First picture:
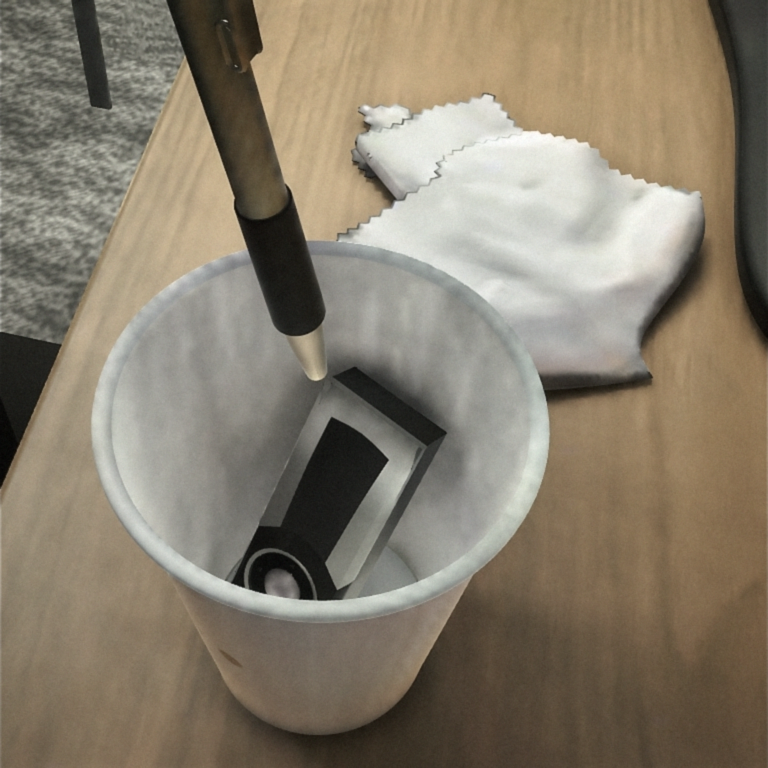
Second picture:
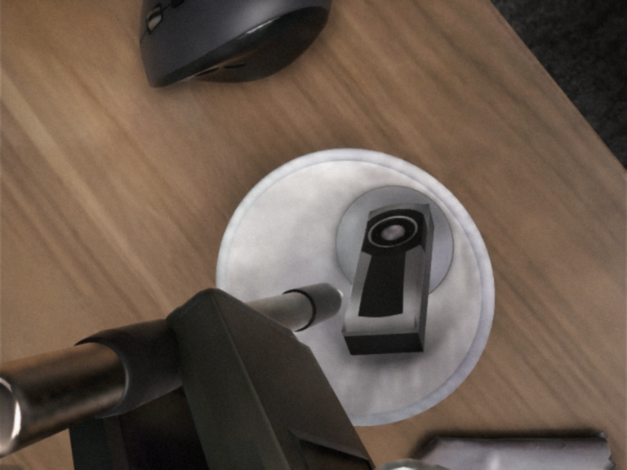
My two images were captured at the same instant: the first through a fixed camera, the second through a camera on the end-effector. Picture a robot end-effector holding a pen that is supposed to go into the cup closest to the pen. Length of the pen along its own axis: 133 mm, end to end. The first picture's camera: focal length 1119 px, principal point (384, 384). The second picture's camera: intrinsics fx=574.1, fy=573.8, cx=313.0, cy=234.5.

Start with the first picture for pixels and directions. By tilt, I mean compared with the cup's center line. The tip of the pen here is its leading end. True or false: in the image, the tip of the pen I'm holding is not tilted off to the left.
True
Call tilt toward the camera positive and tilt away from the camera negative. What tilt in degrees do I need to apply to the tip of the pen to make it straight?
+4°
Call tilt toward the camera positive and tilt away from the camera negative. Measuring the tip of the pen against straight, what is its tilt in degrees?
-4°
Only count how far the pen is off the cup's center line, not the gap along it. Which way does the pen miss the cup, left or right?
left
